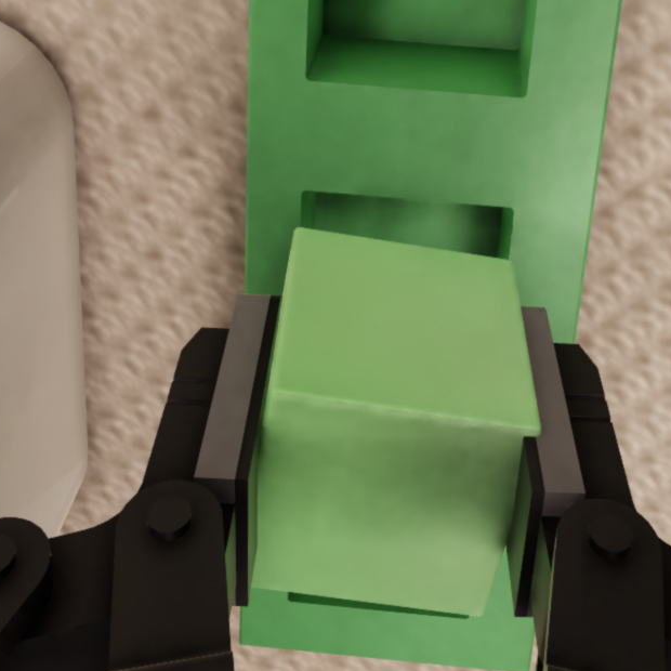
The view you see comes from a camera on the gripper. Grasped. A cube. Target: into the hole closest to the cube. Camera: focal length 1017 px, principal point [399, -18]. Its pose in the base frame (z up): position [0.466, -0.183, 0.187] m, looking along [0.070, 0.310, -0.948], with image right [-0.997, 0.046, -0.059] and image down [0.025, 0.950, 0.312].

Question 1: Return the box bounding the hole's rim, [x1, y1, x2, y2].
[295, 190, 514, 384]
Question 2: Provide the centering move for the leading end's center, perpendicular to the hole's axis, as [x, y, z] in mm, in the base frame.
[-1.7, 2.6, 0.0]
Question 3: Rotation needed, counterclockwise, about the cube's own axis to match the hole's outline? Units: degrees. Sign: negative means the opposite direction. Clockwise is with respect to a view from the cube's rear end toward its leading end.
7
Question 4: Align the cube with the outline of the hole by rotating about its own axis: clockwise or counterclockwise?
Counterclockwise
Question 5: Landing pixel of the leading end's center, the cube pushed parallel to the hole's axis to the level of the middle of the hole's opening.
[391, 277]
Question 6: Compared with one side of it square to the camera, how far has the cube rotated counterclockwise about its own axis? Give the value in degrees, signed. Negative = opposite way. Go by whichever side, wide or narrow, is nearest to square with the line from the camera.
-10
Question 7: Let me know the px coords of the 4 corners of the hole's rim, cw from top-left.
[301, 190], [514, 207], [494, 384], [295, 366]
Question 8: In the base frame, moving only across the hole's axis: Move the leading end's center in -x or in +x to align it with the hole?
-x
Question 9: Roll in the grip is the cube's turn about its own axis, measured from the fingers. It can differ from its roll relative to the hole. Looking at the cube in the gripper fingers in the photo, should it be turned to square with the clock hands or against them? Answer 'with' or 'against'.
against
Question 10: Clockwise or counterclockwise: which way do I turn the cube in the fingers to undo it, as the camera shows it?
counterclockwise
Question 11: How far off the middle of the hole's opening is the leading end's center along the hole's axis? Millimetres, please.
14.7 mm
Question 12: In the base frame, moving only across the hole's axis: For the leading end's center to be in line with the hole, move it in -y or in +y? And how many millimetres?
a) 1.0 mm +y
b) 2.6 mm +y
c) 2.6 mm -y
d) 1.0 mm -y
b
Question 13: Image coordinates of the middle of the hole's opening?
[401, 289]
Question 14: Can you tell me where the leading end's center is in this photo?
[385, 329]
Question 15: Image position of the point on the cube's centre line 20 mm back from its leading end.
[383, 420]
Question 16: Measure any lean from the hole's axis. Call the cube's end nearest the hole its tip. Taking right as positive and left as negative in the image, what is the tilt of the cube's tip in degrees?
-4°
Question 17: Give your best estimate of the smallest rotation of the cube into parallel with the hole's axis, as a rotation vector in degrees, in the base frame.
[4, 3, 0]
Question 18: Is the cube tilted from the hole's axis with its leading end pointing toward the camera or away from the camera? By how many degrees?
Toward, 3°
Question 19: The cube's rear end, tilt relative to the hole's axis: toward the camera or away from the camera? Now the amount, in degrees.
Away, 3°
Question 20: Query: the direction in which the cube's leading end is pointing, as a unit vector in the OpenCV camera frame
[0.00, -0.37, 0.93]
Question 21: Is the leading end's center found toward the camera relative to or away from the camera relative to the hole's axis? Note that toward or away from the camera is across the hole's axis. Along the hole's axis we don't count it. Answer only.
Toward
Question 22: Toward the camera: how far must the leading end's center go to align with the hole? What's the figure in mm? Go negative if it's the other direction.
-2.3
